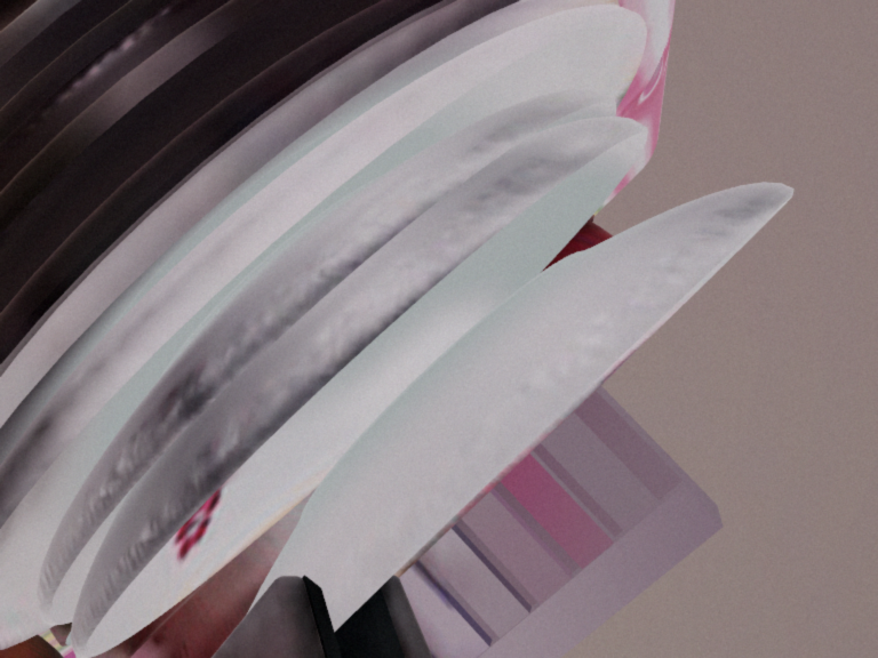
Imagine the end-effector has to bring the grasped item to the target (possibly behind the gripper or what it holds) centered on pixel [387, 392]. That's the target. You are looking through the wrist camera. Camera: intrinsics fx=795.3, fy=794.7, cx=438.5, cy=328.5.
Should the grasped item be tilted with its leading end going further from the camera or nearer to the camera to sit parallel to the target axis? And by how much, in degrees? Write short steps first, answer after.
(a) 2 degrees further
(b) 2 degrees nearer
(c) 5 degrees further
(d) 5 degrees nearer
If it were straight, the grasped item would be seen about 88° from end-on
It's seen about 83° from end-on
Its back end leans 88 - 83 = 5° nearer to the camera, so its leading end points further from the camera
=> d

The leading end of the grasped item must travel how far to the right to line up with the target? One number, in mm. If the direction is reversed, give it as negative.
-10.2

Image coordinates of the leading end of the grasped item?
[449, 390]

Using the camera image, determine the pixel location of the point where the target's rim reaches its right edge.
[629, 165]

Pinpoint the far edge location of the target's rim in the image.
[406, 402]

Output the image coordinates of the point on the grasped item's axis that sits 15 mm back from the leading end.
[496, 440]

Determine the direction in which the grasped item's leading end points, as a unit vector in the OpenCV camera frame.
[-0.68, -0.71, 0.19]

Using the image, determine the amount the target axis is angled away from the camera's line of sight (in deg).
85 degrees

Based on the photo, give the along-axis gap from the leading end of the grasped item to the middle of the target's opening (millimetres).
9.2 mm

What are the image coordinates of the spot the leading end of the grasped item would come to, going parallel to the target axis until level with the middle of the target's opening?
[421, 361]

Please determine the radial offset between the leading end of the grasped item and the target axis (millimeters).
10.2 mm
